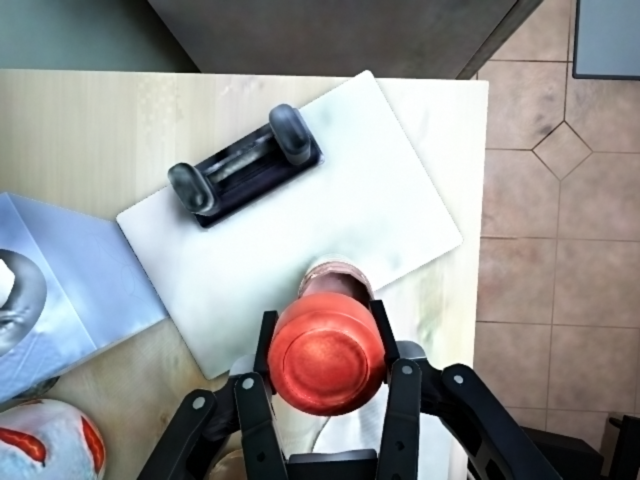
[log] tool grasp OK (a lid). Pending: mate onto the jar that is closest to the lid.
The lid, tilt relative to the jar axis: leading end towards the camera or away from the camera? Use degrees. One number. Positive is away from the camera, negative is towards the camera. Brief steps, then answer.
Leading end at (326,342)
20 mm back along its center line: (326,366)
If it were straight, that would be at (326,359)
The difference has a component of 7.4 px away from the camera
At about 2.21 px/mm, that's 7.4 / 2.21 = 3.3 mm
Its back end leans asin(3.3 / 20) = 9° that way, so its leading end points towards the camera
=> -9
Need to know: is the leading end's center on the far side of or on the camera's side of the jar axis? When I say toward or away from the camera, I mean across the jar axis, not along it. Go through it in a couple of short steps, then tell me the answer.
Leading end at (326,342), jar at (336,308)
Gap along the axis ≈ 29.0 mm
Pushed straight on, it lands at (326,324)
Its miss has a component of 14.7 px away from the camera
Scale that way ≈ 1.61 px/mm
Offset = 14.7 / 1.61 = 9.1 mm
=> far side
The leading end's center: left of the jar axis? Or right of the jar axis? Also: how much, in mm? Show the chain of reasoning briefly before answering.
Leading end at (326,342), jar at (336,308)
Gap along the axis ≈ 29.0 mm
Pushed straight on, it lands at (326,324)
Its miss has a component of 11.2 px left
Scale that way ≈ 1.62 px/mm
Offset = 11.2 / 1.62 = 6.9 mm
=> left, 6.9 mm
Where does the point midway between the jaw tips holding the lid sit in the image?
(324,313)
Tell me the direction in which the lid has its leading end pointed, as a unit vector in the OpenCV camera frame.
[0.02, -0.19, 0.98]
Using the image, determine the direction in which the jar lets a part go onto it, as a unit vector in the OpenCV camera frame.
[0.02, -0.03, 1.00]
